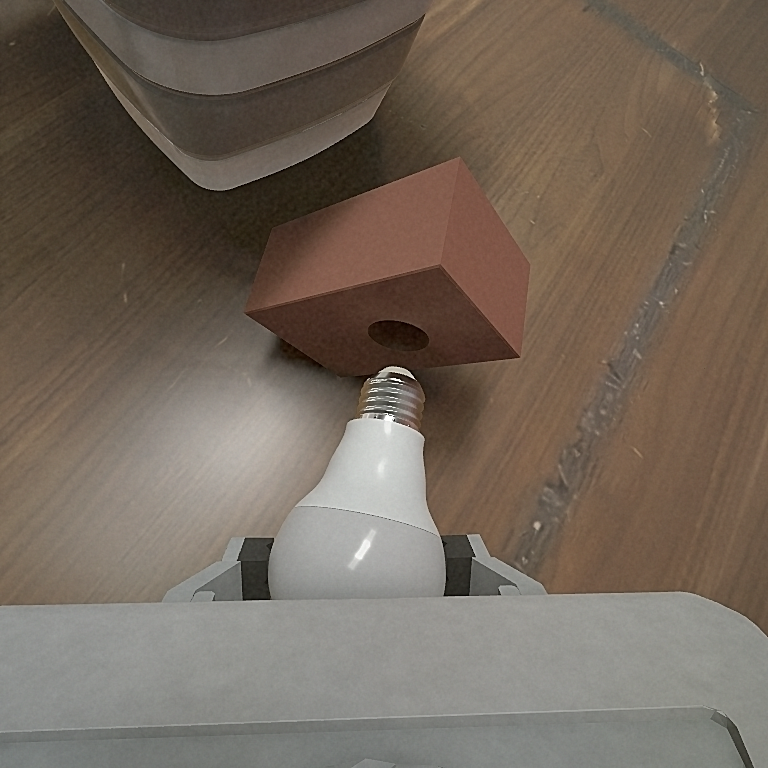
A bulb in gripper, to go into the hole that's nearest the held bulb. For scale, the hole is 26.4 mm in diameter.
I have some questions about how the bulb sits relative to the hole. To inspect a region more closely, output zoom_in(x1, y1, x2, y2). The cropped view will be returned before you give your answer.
zoom_in(230, 290, 580, 640)
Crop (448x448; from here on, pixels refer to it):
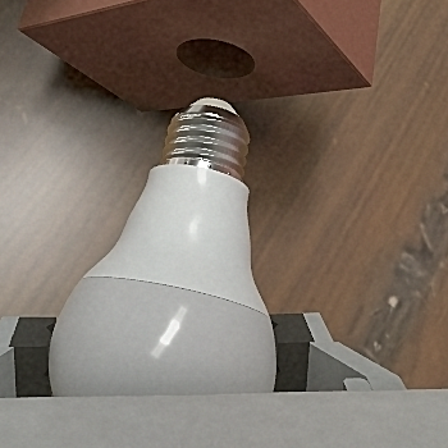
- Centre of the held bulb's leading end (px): (215, 100)
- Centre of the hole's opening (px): (215, 59)
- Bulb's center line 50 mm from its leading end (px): (183, 257)
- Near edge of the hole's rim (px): (219, 40)
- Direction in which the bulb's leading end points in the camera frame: [0.19, -0.90, 0.40]
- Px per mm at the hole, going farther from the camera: 1.4
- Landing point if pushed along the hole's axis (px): (225, 53)

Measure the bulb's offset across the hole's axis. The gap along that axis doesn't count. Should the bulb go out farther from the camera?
Yes

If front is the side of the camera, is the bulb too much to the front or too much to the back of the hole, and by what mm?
Too much to the front, 5.5 mm.

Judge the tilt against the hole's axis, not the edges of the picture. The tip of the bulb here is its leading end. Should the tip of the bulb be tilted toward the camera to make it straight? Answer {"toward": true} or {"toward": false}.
{"toward": true}

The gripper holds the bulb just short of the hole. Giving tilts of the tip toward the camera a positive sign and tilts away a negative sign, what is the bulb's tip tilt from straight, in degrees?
-1.6°
